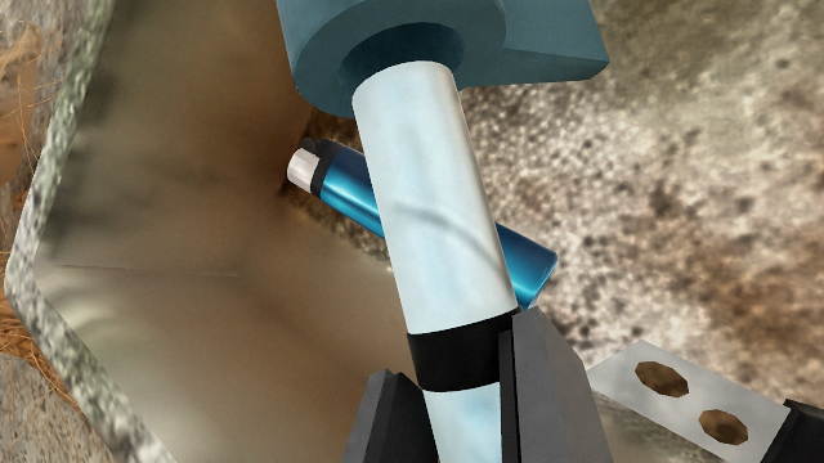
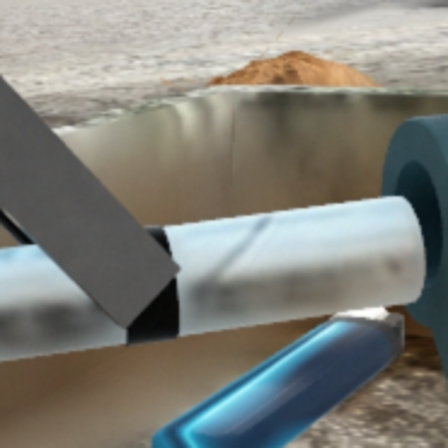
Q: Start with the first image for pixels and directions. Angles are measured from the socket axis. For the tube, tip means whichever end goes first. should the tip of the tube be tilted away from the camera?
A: yes
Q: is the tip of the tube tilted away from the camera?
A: no
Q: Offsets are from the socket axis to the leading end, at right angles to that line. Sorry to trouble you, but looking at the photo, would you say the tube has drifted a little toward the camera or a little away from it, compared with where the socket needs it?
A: away
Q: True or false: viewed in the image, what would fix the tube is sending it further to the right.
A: True
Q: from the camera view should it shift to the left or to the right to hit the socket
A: to the right
